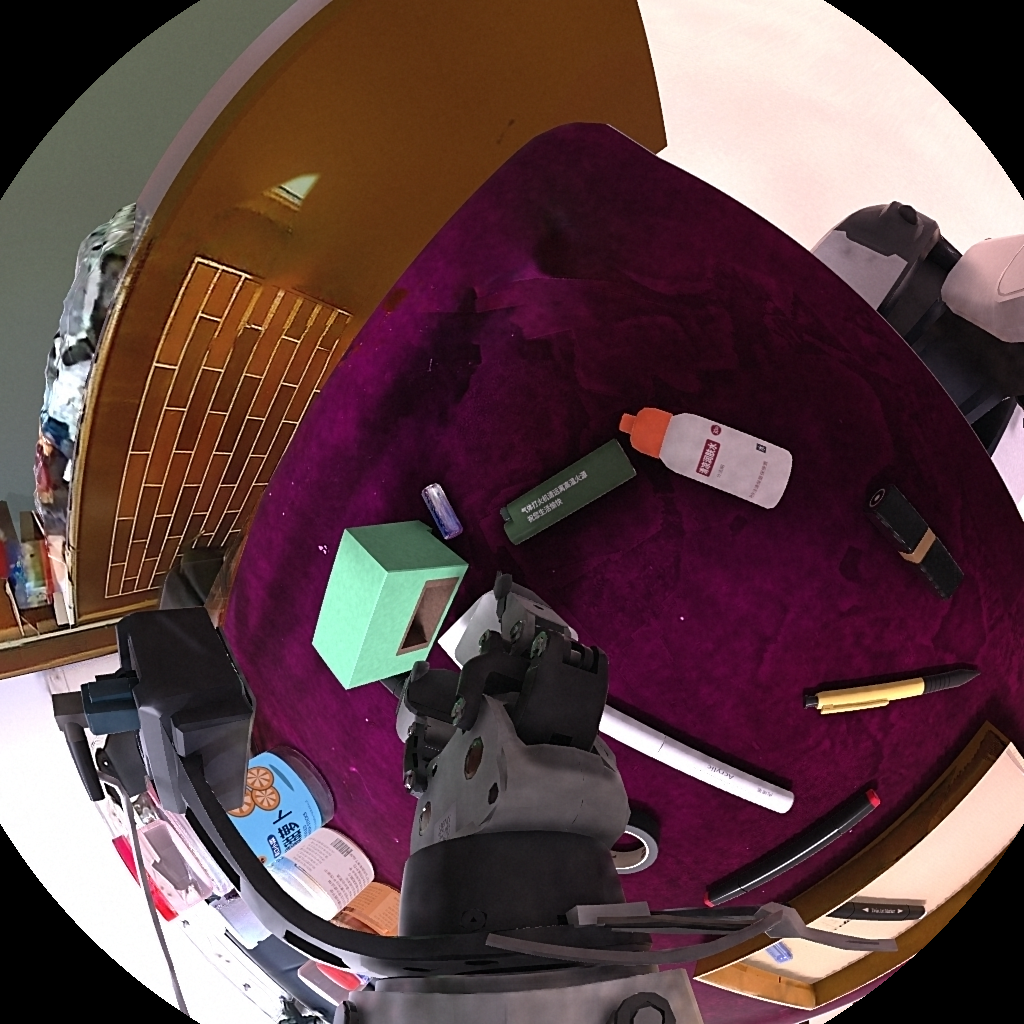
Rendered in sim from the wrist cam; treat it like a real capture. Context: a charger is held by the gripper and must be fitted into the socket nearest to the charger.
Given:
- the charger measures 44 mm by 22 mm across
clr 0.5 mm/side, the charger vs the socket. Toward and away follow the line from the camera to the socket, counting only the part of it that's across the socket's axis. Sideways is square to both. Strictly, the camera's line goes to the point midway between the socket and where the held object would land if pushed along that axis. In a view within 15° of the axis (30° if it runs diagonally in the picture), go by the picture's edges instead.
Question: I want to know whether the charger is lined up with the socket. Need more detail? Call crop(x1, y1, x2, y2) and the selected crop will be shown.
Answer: crop(320, 480, 570, 730)
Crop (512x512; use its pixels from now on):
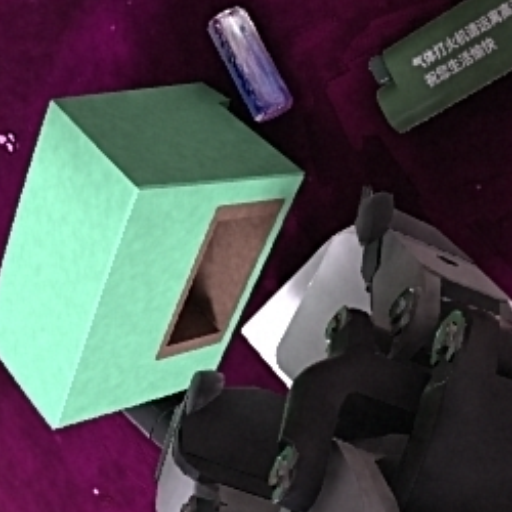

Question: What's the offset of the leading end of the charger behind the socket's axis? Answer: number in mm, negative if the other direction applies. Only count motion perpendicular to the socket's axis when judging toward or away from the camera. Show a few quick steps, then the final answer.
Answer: Leading end at (327, 286), socket at (219, 280)
Gap along the axis ≈ 33.6 mm
Pushed straight in, it lands at (241, 212)
Its miss has a component of 30.3 px toward the viewer
Scale that way ≈ 1.85 px/mm
Offset = 30.3 / 1.85 = 16.4 mm
=> -16.4

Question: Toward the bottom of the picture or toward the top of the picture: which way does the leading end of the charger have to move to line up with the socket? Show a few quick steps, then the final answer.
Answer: Leading end at (327, 286), socket at (219, 280)
Gap along the axis ≈ 33.6 mm
Pushed straight in, it lands at (241, 212)
Its miss has a component of 65.5 px toward the top of the picture
Scale that way ≈ 3.56 px/mm
Offset = 65.5 / 3.56 = 18.4 mm
=> down

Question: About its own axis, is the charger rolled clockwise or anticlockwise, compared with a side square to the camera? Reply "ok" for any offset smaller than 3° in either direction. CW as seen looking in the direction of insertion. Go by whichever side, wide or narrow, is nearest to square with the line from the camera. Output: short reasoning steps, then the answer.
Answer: Across its leading end, its midline runs from (295, 345) to (362, 221)
Square to the camera, that would run from (276, 347) to (377, 225)
So it's rolled about 29° anticlockwise
=> anticlockwise

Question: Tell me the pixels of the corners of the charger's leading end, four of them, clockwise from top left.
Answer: (338, 228), (384, 216), (318, 335), (270, 356)

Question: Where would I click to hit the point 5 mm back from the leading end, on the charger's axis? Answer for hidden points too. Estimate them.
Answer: (342, 298)

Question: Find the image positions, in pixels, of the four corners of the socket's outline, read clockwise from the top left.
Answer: (217, 221), (274, 213), (220, 331), (165, 346)

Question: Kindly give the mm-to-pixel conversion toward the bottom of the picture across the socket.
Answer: 3.5

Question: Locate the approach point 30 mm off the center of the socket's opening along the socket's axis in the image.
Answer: (290, 347)

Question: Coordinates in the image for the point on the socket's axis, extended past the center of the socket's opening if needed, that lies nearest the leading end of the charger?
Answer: (299, 355)
